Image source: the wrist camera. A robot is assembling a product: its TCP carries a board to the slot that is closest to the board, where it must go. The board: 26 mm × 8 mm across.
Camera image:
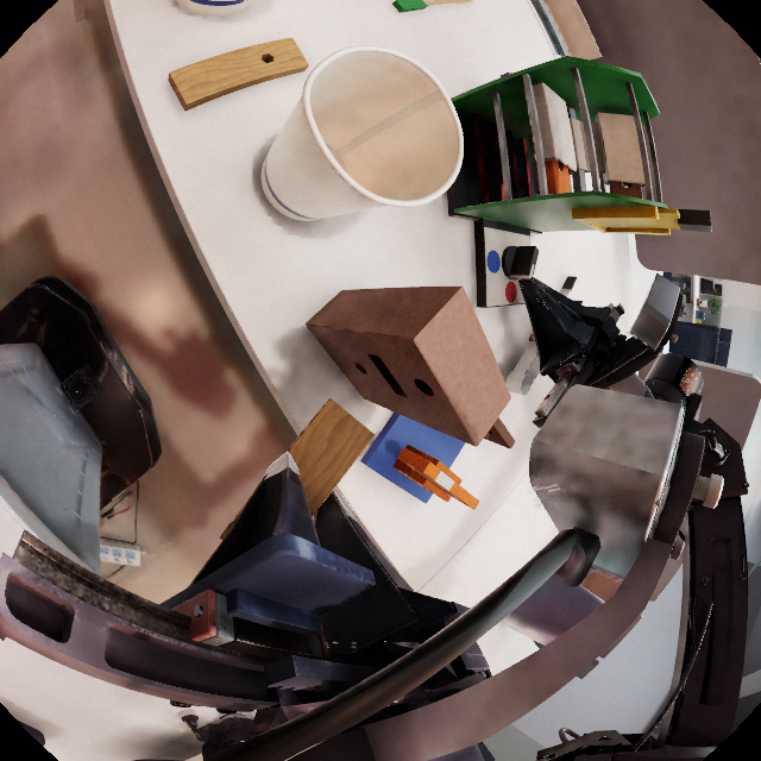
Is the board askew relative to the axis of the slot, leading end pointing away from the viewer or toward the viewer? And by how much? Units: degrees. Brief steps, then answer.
If it were straight, the board would be seen about 80° from end-on
It's seen about 81° from end-on
Its tail end leans 81 - 80 = 1° away from the viewer, so its leading end points toward the viewer
Answer: 1° toward
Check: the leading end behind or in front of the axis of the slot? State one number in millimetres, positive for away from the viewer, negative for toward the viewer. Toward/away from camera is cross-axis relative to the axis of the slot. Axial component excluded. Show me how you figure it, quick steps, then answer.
Leading end at [351, 416], slot at [388, 376]
Gap along the axis ≈ 25.7 mm
Pushed straight in, it lands at [388, 376]
Its miss has a component of 0.3 px away from the viewer
Scale that way ≈ 0.68 px/mm
Offset = 0.3 / 0.68 = 0.4 mm
Answer: 0.4
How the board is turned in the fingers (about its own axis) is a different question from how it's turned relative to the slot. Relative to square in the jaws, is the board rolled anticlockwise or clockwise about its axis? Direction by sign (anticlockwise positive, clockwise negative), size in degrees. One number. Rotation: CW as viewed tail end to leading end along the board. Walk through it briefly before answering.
Across its leading end, its midline runs from [329, 398] to [373, 434]
Square in the fingers, that would run from [333, 399] to [368, 432]
So it's rolled about 27° anticlockwise
Answer: 27
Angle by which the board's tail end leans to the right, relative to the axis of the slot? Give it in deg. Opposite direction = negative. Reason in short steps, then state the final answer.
Leading end at [351, 416]
30 mm back along its center line: [310, 469]
If it were straight, that would be at [306, 466]
The difference has a component of 5.0 px to the right
At about 2.28 px/mm, that's 5.0 / 2.28 = 2.2 mm
Its tail end leans asin(2.2 / 30) = 4° that way, so its leading end points to the left
Answer: 4
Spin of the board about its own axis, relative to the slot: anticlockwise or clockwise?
Anticlockwise
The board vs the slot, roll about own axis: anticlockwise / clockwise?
Anticlockwise
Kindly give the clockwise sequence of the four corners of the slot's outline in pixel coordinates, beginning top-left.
[366, 353], [379, 356], [408, 398], [395, 394]
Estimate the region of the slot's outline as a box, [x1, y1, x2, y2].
[366, 353, 408, 398]
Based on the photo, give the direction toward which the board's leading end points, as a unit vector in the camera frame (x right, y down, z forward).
[0.59, -0.75, 0.29]
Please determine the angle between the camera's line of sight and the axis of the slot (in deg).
71
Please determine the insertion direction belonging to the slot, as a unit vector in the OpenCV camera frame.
[0.65, -0.70, 0.30]
